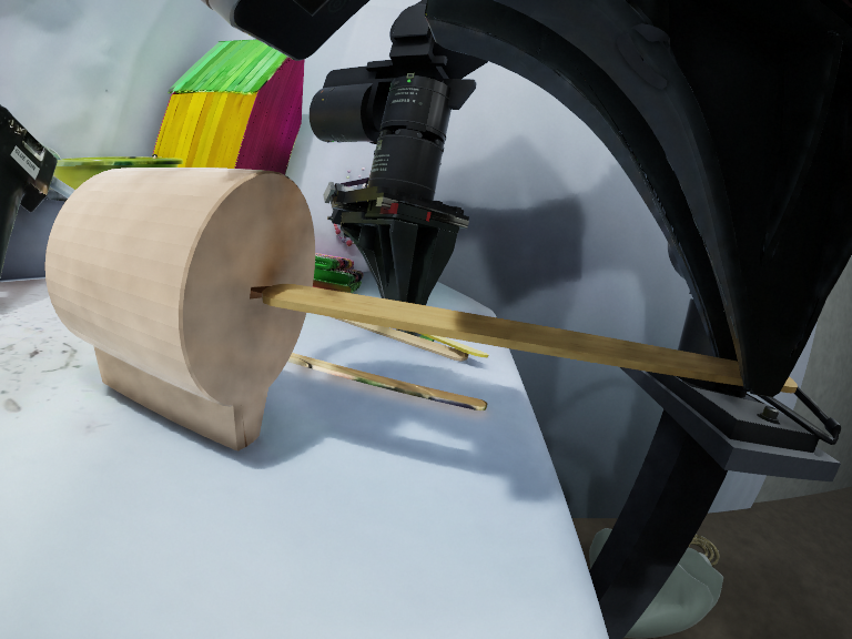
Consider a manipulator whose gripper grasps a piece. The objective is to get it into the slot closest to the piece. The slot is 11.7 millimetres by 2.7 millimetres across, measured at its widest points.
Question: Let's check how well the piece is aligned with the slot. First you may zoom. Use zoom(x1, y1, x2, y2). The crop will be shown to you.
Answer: zoom(200, 220, 390, 410)
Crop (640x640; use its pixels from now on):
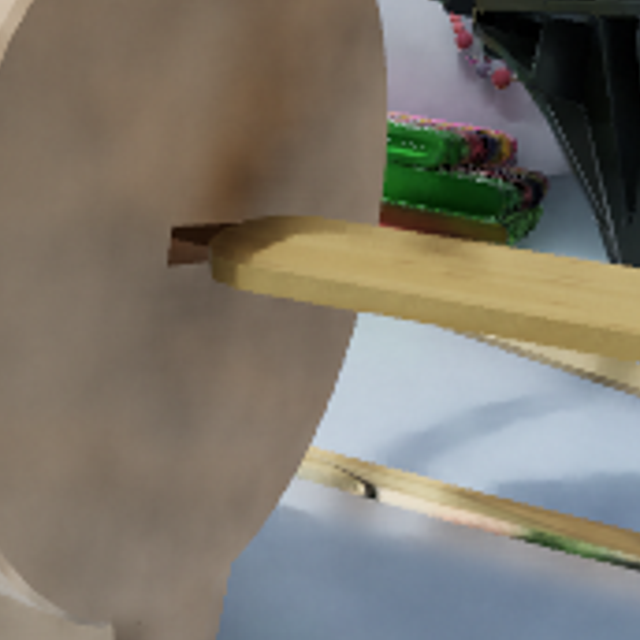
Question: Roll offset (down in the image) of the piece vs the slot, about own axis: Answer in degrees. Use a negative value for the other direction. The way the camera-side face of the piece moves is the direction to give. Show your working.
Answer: Across its leading end, its midline runs from [222, 229] to [223, 253]
Matched to the slot, that would run from [224, 228] to [221, 254]
So it's rolled about 15° down in the image
Answer: 15
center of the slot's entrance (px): [215, 242]
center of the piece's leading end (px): [223, 241]
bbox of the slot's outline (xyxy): [166, 221, 259, 266]
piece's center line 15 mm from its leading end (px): [413, 274]
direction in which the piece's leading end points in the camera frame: [-0.98, -0.17, 0.12]
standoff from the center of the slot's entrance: 0.9 mm
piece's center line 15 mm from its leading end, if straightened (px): [411, 284]
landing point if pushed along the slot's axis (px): [212, 239]
